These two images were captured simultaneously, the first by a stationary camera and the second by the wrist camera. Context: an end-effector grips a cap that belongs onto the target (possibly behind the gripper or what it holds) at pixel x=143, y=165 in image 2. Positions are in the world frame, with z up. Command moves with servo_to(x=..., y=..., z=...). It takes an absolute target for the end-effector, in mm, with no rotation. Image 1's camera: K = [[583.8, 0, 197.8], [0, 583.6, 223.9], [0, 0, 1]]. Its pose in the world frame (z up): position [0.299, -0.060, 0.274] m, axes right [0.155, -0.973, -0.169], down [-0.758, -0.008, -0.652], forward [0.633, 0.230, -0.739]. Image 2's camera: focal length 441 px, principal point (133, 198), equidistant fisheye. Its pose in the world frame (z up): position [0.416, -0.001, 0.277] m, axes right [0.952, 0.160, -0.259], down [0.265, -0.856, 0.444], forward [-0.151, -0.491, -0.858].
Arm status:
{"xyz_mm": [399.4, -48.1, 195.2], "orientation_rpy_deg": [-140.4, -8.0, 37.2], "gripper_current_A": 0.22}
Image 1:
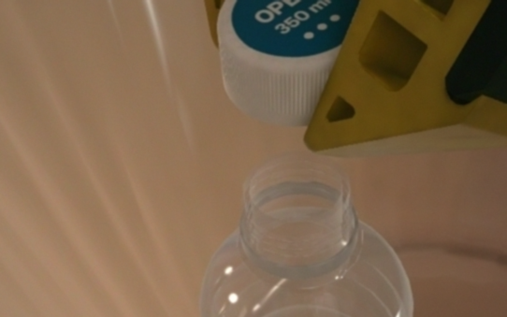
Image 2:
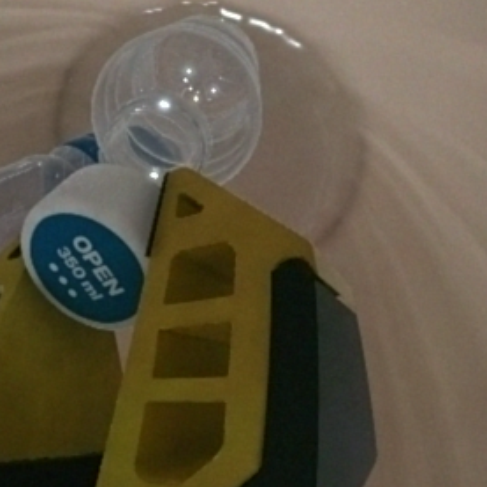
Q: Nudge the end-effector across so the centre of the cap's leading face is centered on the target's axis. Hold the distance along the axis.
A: servo_to(x=396.6, y=-46.5, z=195.2)
